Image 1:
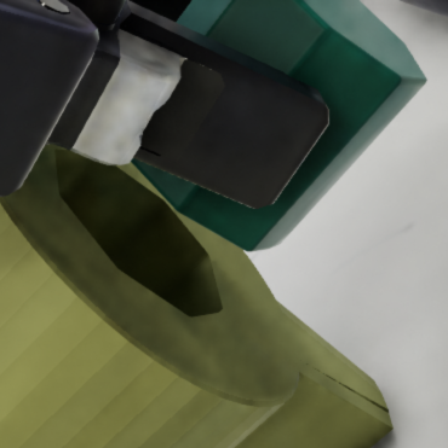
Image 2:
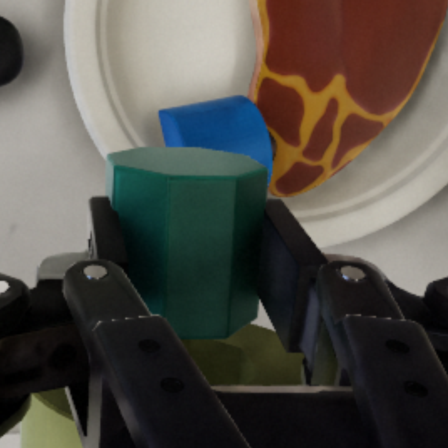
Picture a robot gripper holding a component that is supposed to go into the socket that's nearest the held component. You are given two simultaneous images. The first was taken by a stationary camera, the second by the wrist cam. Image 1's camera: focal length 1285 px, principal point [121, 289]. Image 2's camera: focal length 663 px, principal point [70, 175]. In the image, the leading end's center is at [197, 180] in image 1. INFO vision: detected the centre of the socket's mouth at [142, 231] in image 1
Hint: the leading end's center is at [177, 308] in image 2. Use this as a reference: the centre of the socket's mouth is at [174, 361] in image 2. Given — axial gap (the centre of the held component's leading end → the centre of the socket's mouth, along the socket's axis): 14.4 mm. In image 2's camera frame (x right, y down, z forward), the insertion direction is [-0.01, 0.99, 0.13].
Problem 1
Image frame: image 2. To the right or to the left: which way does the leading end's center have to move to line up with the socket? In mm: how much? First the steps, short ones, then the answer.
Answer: Leading end at [177, 308], socket at [174, 361]
Gap along the axis ≈ 14.4 mm
Pushed straight in, it lands at [175, 360]
Its miss has a component of 1.2 px to the right
Scale that way ≈ 3.82 px/mm
Offset = 1.2 / 3.82 = 0.3 mm
Answer: 0.3 mm left
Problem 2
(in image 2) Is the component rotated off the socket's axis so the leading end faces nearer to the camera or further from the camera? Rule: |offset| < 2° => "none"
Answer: Further
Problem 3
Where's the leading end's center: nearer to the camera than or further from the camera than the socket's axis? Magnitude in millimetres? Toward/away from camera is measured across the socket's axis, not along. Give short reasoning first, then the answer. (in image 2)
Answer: Image 2: leading end at [177, 308], socket at [174, 361]
Image 1: leading end at [197, 180], socket at [142, 231]
Let g be the gap along the axis, d the offset away from image 2's camera, and s the offset to the right in image 2
s ≈ 0.3 mm
In image 2 it looks 13.5 mm out along the axis: 0.92 g + 0.39 d = 13.5
In image 1 it looks 0.5 mm across the axis (right is positive): 0.97 d + 0.24 s = 0.5
Solving: g = 14.5 mm, d = 0.4 mm
Answer: 0.4 mm further
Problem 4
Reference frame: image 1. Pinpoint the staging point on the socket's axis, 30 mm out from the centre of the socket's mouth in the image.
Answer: [254, 117]
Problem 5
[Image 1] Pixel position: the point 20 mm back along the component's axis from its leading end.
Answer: [266, 96]
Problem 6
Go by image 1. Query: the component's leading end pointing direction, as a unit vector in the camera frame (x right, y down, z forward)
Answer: [-0.58, 0.70, 0.42]
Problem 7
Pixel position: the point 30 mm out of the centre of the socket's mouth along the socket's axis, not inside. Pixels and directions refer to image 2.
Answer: [177, 250]
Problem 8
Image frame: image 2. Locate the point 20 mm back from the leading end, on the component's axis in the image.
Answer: [181, 235]
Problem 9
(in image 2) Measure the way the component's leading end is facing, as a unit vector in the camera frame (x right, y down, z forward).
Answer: [-0.01, 0.97, 0.22]
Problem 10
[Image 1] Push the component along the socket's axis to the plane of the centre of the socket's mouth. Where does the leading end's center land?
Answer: [144, 233]
